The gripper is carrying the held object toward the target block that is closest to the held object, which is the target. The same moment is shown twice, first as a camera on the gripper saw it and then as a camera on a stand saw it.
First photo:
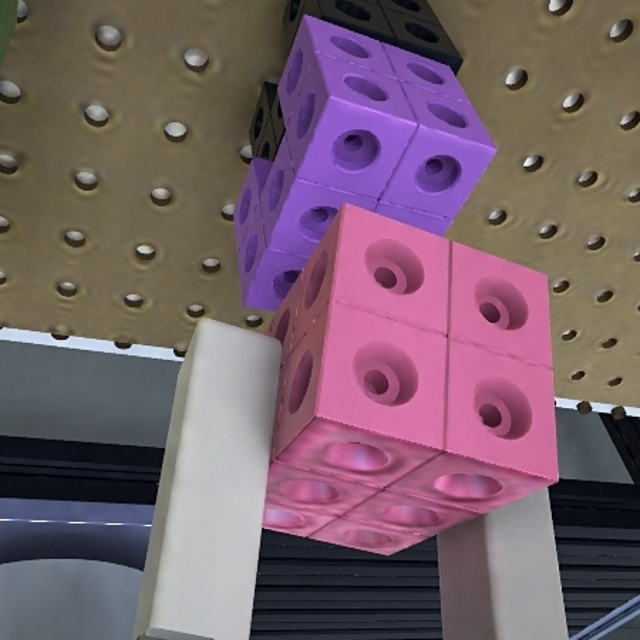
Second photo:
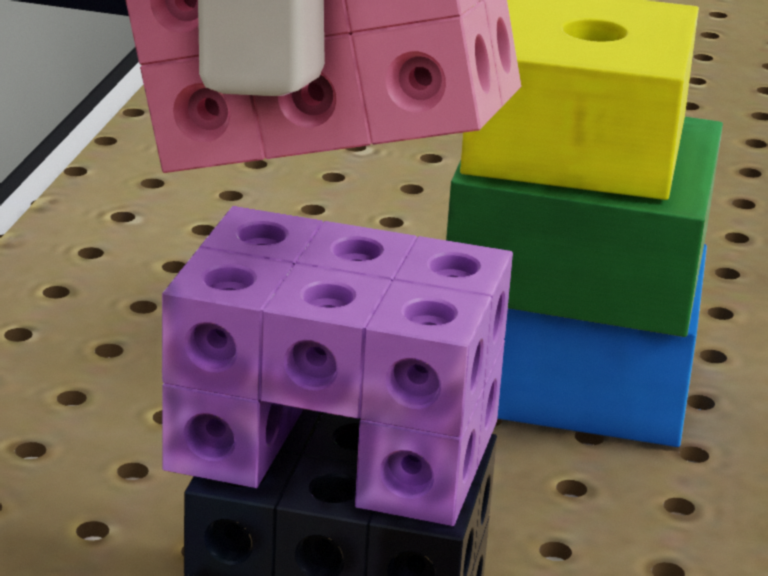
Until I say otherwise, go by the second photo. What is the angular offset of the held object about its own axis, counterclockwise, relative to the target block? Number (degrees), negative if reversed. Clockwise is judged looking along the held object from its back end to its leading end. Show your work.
Across its leading end, its midline runs from (198, 150) to (502, 108)
Matched to the target block, that would run from (199, 149) to (501, 108)
So it's rolled about 1° counterclockwise
Final answer: 1

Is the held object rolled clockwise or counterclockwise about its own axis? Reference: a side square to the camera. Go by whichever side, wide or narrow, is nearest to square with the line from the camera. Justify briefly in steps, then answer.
Across its leading end, its midline runs from (198, 150) to (502, 108)
Square to the camera, that would run from (189, 159) to (504, 100)
So it's rolled about 17° clockwise
Final answer: clockwise

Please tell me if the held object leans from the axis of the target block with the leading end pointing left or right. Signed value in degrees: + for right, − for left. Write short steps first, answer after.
Leading end at (347, 129)
20 mm back along its center line: (327, 24)
If it were straight, that would be at (351, 28)
The difference has a component of 25.1 px left
At about 5.45 px/mm, that's 25.1 / 5.45 = 4.6 mm
Its back end leans asin(4.6 / 20) = 13° that way, so its leading end points right
Final answer: 13

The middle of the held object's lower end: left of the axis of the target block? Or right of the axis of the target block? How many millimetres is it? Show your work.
Leading end at (347, 129), target block at (342, 270)
Gap along the axis ≈ 28.8 mm
Pushed straight on, it lands at (340, 266)
Its miss has a component of 2.7 px left
Scale that way ≈ 5.16 px/mm
Offset = 2.7 / 5.16 = 0.5 mm
Final answer: 0.5 mm left

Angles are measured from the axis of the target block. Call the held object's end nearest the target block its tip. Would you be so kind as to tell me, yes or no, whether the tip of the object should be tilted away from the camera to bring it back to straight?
Yes

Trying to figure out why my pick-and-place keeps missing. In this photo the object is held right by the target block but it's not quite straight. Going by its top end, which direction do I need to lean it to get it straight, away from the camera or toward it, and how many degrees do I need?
Toward the camera, 14°

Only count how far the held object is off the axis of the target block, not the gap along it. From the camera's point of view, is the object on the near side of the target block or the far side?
The far side.

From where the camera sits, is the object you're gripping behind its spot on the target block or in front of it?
Behind
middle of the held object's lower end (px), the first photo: (377, 320)
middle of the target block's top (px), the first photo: (360, 234)
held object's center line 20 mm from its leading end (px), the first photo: (370, 405)
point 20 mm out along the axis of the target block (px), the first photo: (377, 290)
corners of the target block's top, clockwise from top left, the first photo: (328, 94), (500, 148), (383, 333), (240, 307)
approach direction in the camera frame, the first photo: [-0.14, -0.75, 0.65]
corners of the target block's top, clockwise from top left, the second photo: (230, 203), (515, 250), (470, 346), (159, 292)
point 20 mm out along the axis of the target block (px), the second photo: (347, 176)
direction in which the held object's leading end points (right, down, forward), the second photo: [0.18, 0.95, 0.24]
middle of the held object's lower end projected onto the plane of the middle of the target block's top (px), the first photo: (353, 235)

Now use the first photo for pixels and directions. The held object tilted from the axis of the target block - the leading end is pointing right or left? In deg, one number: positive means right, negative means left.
17

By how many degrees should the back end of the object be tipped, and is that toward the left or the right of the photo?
17°, toward the right.
